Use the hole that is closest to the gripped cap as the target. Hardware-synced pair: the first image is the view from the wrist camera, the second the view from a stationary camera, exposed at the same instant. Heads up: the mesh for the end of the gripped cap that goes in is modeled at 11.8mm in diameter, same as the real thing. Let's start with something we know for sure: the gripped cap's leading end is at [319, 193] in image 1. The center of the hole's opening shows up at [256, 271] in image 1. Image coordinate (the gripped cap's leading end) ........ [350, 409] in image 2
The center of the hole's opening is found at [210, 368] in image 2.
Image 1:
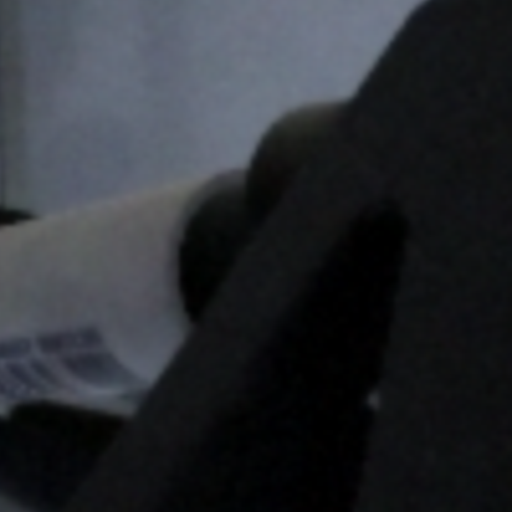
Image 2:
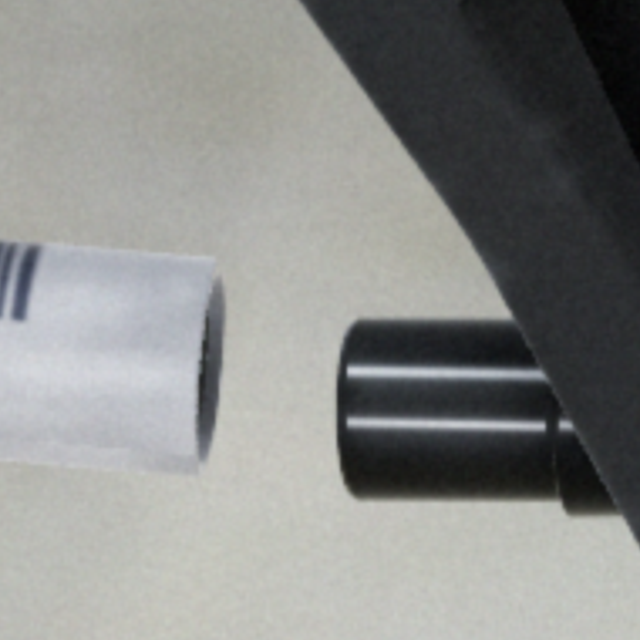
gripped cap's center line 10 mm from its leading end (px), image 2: [505, 409]
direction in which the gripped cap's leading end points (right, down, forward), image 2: [-0.97, 0.00, 0.24]
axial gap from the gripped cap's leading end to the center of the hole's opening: 8.7 mm
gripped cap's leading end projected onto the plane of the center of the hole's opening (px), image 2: [214, 397]
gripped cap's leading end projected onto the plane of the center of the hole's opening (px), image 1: [250, 208]
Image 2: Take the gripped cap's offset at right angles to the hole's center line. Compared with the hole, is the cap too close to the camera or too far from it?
Too far
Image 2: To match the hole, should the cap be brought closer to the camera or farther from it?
Closer
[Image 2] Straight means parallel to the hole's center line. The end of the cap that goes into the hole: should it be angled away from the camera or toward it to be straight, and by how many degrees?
Toward the camera, 4.1°
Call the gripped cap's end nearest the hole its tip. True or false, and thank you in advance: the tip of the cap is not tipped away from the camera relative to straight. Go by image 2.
False
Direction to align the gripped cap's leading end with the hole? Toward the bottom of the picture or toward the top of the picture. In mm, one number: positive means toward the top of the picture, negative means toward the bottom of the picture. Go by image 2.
+1.8
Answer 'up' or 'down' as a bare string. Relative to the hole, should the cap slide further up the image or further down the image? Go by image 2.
up
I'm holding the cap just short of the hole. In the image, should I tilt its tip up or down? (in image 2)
Up
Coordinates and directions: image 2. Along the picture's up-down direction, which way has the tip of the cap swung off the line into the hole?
Downward
